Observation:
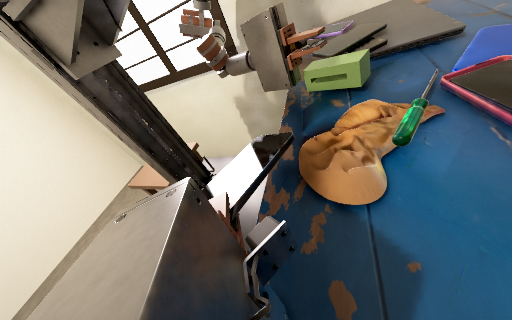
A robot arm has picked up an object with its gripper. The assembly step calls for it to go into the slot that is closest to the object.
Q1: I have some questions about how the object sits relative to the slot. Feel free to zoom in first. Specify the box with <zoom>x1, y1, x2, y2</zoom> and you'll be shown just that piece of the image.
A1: <zoom>180, 30, 370, 220</zoom>
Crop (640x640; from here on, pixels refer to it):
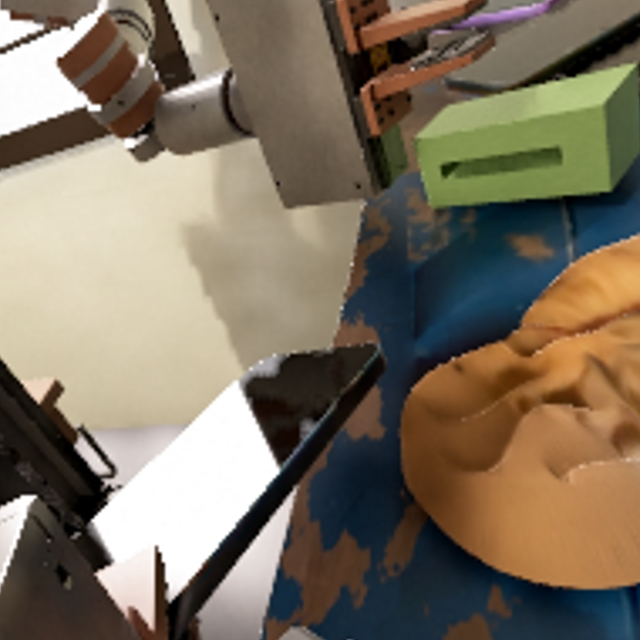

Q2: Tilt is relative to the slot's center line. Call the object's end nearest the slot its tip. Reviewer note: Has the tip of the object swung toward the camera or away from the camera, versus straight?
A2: The tip has swung 15° away from the camera.

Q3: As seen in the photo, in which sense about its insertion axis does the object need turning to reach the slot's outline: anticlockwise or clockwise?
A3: clockwise

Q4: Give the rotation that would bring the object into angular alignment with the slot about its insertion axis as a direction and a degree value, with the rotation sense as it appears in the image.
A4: clockwise 6 deg
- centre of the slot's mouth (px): [497, 164]
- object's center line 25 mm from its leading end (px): [297, 386]
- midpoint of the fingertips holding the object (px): [138, 594]
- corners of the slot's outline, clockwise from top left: [439, 164], [560, 145], [563, 165], [443, 180]
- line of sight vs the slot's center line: 36°
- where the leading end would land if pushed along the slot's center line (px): [497, 165]
